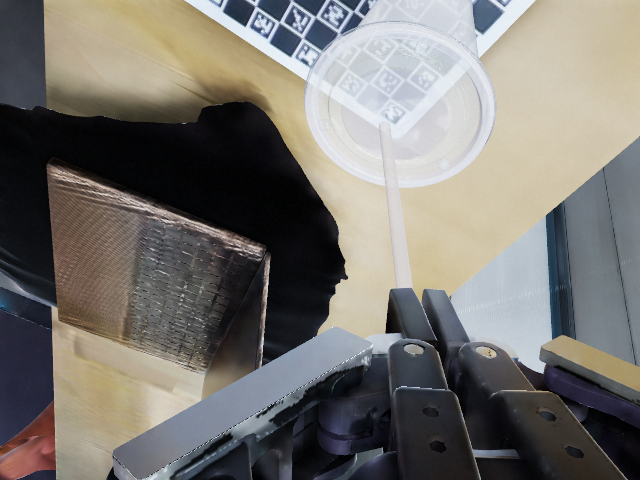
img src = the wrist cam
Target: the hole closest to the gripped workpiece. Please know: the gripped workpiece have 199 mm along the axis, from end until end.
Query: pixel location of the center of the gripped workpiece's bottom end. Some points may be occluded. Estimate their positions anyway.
(384, 125)
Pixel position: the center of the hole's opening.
(392, 118)
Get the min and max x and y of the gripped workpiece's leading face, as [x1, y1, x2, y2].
[378, 120, 390, 130]
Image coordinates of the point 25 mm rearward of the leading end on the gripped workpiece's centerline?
(387, 150)
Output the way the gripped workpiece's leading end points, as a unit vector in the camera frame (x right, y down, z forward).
[0.03, -0.66, 0.75]
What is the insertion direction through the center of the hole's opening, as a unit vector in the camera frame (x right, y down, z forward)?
[0.23, -0.73, 0.64]
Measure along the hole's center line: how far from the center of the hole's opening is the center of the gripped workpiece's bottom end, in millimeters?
6.4 mm
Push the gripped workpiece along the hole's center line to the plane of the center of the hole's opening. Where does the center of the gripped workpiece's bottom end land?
(386, 118)
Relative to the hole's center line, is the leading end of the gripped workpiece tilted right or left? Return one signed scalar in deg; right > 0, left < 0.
-11
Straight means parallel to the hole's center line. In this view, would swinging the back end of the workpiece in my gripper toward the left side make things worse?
No
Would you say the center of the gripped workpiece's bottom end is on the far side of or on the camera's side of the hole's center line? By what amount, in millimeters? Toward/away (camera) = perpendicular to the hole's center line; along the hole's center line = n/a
1.1 mm to the far side
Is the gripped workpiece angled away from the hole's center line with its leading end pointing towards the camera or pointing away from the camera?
Away
